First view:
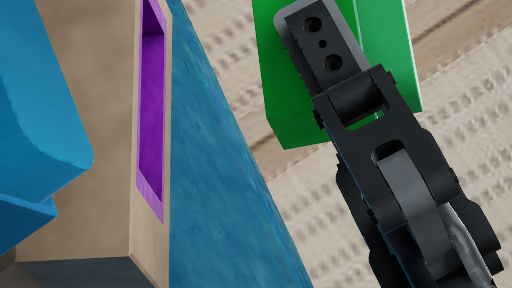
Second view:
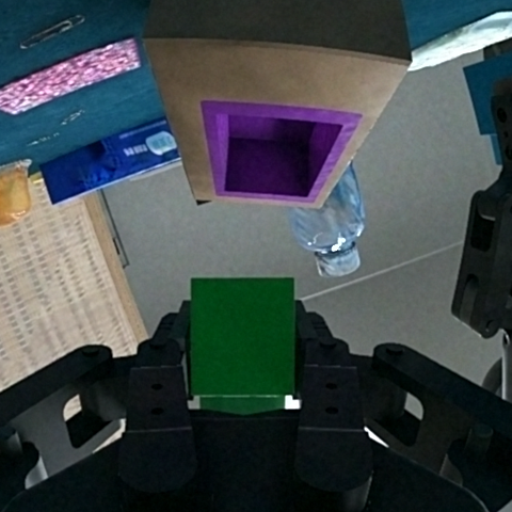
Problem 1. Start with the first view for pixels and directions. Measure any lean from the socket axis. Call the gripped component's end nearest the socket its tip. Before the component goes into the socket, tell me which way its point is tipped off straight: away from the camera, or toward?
Away
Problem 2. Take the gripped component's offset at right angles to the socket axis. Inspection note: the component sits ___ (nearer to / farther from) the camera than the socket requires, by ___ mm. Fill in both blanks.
Farther from, 14 mm
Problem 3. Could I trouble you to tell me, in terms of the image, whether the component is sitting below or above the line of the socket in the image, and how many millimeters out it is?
Above, 12 mm
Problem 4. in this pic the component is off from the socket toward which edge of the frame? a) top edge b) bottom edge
a
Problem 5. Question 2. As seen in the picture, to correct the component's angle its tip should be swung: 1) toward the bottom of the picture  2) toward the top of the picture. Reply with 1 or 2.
2
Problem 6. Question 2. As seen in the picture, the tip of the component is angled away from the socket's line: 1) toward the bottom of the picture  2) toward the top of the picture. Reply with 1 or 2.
1
